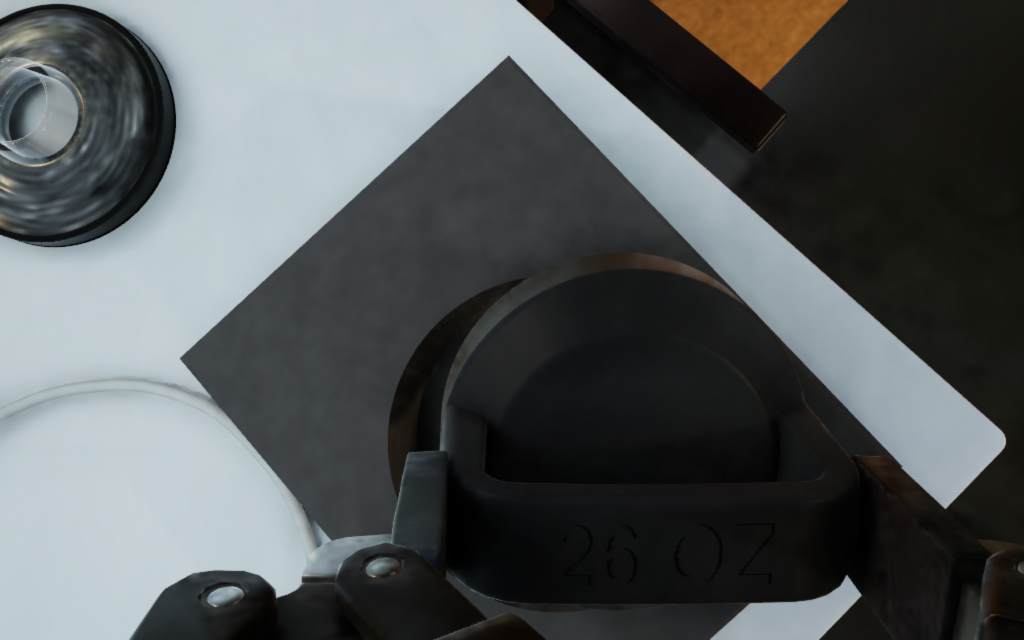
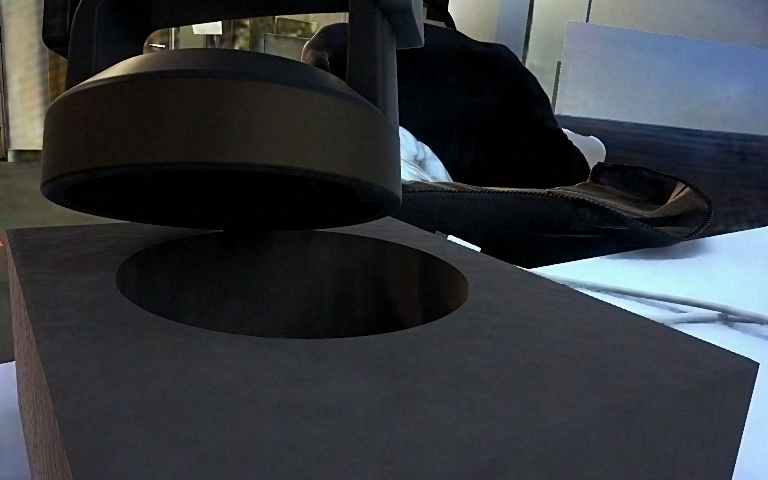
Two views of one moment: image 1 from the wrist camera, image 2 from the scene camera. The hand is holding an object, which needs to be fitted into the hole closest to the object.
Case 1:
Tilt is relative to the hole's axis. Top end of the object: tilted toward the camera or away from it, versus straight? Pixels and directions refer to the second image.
Away
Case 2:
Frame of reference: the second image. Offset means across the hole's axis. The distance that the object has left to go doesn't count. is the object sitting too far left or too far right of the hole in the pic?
too far left
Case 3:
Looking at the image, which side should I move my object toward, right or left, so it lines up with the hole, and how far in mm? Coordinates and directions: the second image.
Right, 15.6 mm
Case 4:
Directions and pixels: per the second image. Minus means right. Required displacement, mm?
-15.6 mm
